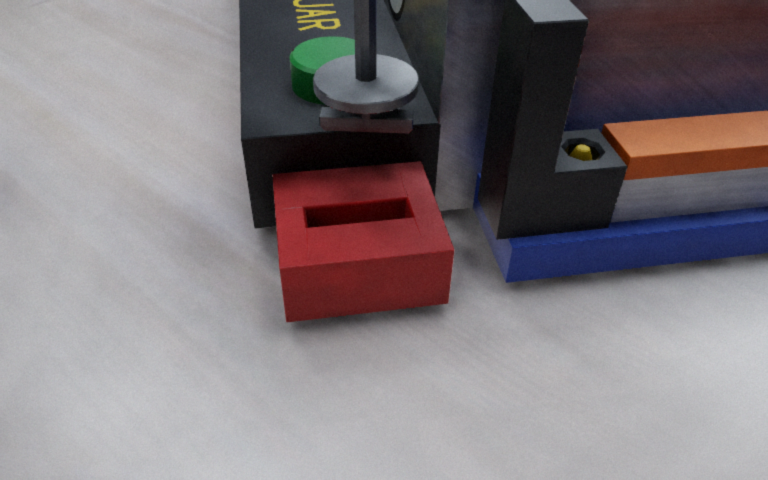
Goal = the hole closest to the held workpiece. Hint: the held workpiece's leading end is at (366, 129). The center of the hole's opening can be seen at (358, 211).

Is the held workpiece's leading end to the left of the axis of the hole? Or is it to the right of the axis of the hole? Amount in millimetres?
Right, 2 mm
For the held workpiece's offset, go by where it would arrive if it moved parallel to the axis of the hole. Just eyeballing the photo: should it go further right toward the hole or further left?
It should go further left.
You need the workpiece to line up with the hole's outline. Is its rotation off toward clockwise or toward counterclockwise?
It's off toward clockwise.
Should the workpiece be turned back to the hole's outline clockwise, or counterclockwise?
counterclockwise
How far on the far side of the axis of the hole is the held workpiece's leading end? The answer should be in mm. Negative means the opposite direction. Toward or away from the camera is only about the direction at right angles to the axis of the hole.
16
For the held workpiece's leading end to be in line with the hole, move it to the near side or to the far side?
Near side
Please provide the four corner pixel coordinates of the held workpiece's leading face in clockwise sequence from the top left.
(323, 123), (412, 126), (411, 135), (320, 132)
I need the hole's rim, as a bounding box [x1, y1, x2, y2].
[304, 198, 412, 226]
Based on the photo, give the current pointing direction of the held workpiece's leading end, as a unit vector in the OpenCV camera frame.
[-0.01, 0.75, 0.66]
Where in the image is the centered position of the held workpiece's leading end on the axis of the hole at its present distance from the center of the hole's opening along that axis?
(357, 165)
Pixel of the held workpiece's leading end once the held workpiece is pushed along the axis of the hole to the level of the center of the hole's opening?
(366, 175)
